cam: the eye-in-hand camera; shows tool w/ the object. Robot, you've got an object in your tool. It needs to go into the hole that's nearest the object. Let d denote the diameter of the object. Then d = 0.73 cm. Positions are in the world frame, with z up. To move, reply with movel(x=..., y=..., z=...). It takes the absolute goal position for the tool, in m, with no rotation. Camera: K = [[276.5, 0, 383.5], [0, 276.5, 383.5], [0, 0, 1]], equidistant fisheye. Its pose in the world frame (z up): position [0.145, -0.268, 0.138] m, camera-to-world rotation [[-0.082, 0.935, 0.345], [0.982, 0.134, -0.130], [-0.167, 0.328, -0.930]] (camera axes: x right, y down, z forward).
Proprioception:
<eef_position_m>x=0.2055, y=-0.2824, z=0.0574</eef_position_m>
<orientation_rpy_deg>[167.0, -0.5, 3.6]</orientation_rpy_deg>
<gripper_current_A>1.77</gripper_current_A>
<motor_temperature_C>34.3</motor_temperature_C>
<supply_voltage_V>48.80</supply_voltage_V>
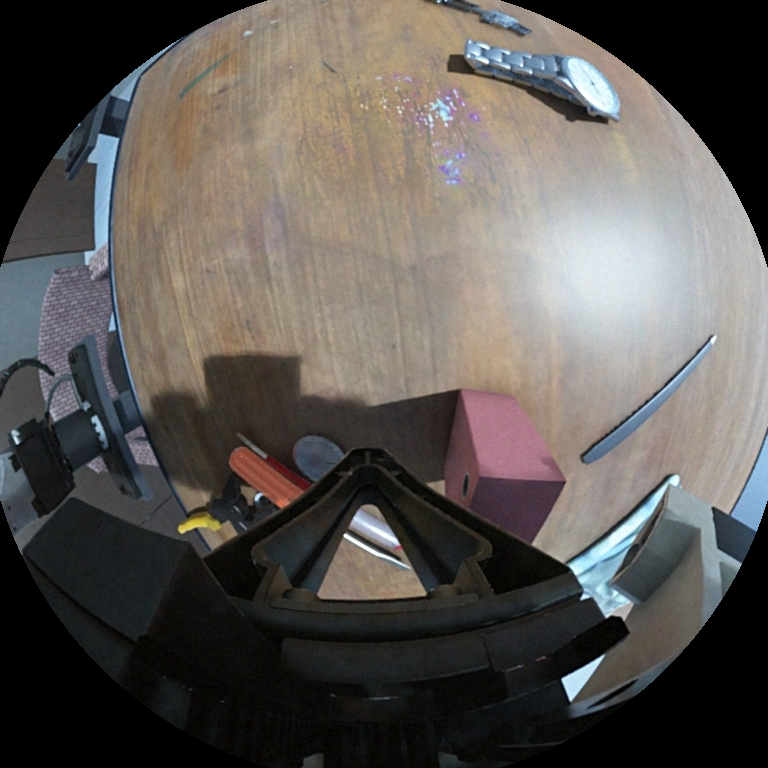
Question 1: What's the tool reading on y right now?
-0.2824 m
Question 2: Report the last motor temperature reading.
34.3 C
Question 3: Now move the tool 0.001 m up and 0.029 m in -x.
movel(x=0.1765, y=-0.2824, z=0.0584)
